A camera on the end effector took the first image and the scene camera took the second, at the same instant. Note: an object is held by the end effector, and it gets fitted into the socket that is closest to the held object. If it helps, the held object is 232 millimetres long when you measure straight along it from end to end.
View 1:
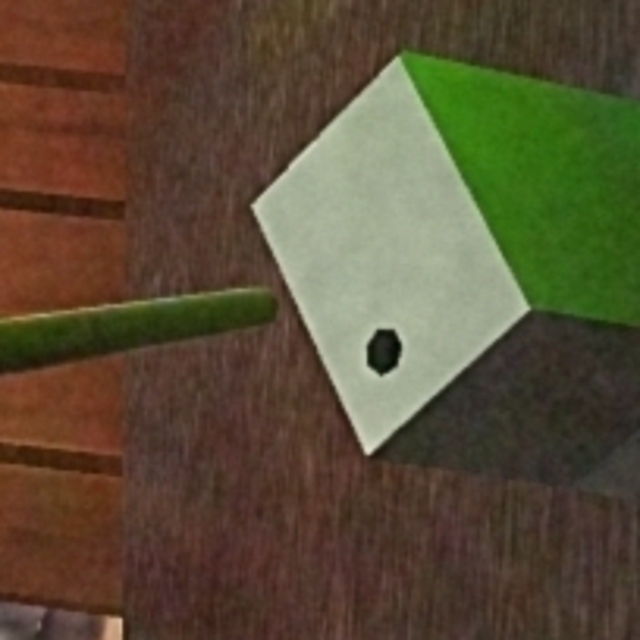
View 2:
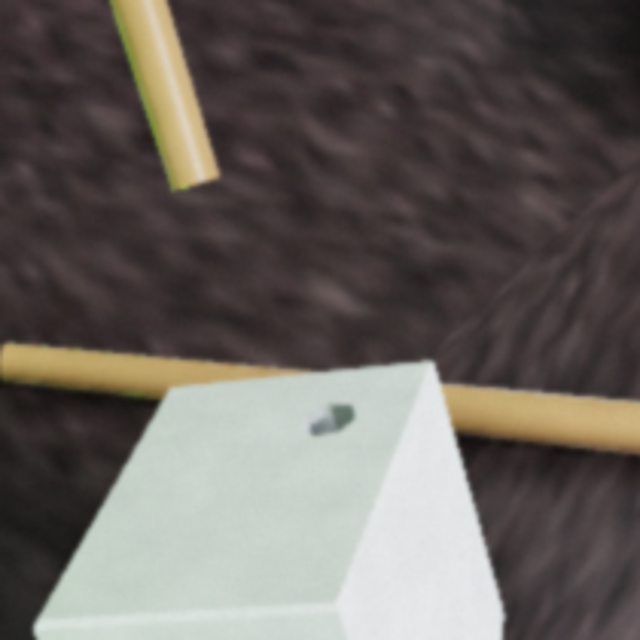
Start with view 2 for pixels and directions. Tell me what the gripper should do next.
Tilt the object's back end 23.8 degrees closer to the camera, pivoting on its leading end. Move the object 4.7 mm right and 5.0 mm closer to the camera. Then push it straight in.
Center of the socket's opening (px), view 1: (383, 351)
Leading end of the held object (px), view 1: (259, 307)
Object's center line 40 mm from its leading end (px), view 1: (65, 337)
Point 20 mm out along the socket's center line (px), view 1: (246, 328)
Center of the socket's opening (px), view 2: (328, 419)
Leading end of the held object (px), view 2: (197, 183)
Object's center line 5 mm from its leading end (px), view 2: (180, 129)
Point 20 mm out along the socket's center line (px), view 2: (268, 231)
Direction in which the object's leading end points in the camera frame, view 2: [0.29, 0.95, 0.14]
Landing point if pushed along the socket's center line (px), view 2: (273, 410)
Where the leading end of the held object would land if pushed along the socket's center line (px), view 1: (429, 335)
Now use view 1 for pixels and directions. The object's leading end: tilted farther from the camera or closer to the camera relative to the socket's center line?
Farther
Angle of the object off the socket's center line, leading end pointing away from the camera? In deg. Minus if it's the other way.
22.2
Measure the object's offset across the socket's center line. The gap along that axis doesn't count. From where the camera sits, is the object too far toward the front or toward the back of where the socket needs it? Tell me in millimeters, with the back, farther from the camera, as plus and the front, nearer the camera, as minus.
-6.3 mm
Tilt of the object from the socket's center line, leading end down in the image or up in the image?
Up
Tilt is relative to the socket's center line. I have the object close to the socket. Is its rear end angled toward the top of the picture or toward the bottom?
Bottom
